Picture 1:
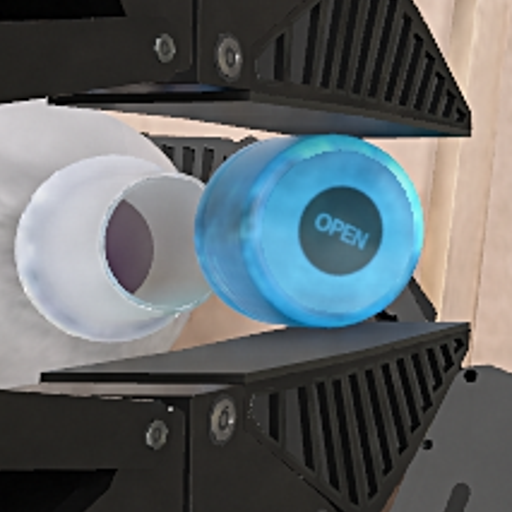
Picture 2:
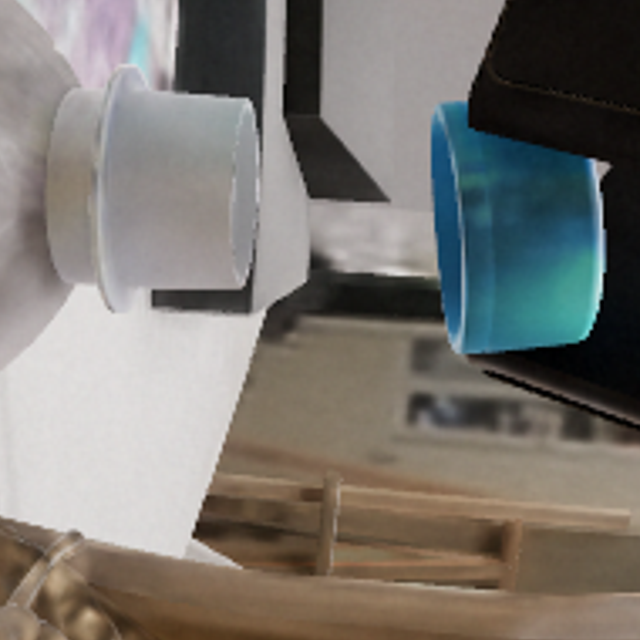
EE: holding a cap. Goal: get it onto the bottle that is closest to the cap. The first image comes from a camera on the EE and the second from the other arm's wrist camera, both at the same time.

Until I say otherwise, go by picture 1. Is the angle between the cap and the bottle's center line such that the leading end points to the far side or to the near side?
far side
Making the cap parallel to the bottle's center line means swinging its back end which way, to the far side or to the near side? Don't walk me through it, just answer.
far side
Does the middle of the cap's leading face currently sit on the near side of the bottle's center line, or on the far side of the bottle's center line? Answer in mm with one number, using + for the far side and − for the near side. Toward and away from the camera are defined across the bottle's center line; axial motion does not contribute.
5
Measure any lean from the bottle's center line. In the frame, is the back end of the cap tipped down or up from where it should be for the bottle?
down
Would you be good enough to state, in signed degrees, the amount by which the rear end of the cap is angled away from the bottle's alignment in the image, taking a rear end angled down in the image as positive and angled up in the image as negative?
+3°
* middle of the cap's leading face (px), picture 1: (289, 230)
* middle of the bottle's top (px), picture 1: (167, 242)
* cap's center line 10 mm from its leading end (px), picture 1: (319, 230)
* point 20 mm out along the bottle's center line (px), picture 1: (236, 235)
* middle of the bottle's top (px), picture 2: (245, 194)
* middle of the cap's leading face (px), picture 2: (447, 228)
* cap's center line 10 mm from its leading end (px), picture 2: (524, 222)
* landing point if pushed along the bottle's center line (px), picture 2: (240, 216)
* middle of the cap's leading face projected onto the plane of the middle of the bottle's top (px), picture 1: (196, 240)
